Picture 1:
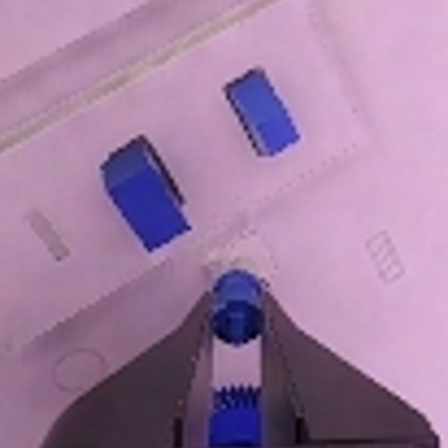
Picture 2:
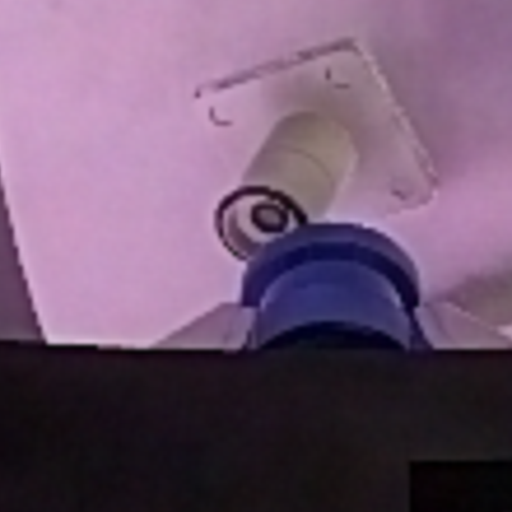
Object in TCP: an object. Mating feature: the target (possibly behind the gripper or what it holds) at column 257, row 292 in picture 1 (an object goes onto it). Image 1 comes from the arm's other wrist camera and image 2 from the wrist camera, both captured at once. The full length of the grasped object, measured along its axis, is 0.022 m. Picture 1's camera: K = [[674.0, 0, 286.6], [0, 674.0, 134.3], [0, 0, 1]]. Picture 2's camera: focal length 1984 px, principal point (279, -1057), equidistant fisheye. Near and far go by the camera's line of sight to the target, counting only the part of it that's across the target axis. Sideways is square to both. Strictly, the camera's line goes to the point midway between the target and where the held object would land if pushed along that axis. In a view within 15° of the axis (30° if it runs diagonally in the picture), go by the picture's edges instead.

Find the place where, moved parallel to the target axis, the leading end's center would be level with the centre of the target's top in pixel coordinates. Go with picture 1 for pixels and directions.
(234, 286)
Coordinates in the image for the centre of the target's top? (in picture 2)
(261, 230)
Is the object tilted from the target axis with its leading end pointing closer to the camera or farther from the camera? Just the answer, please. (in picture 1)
Farther
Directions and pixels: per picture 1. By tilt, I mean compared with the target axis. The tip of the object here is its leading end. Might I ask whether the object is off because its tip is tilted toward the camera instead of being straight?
No
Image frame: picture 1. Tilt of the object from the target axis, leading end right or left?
Right
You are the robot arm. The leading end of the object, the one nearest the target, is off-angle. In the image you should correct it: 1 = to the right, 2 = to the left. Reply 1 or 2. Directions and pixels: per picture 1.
2
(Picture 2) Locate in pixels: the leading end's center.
(330, 290)
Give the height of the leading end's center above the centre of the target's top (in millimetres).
3.0
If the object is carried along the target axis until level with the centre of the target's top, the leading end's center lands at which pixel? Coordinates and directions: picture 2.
(340, 272)
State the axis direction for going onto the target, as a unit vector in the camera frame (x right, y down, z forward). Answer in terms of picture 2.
[0.29, 0.10, 0.95]
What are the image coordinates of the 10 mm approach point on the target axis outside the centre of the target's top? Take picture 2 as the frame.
(223, 288)
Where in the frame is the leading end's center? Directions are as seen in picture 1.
(237, 292)
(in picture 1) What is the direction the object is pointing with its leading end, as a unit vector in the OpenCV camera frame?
[-0.07, -0.33, 0.94]
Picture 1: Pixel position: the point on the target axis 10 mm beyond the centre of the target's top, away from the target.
(268, 312)
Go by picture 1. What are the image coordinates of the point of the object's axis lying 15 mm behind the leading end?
(237, 324)
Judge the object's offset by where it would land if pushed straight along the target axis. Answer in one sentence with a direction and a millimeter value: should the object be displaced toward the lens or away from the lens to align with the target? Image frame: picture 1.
It should be displaced 5.8 mm away from the lens.
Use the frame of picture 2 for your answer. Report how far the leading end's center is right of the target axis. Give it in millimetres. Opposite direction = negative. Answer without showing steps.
7.6
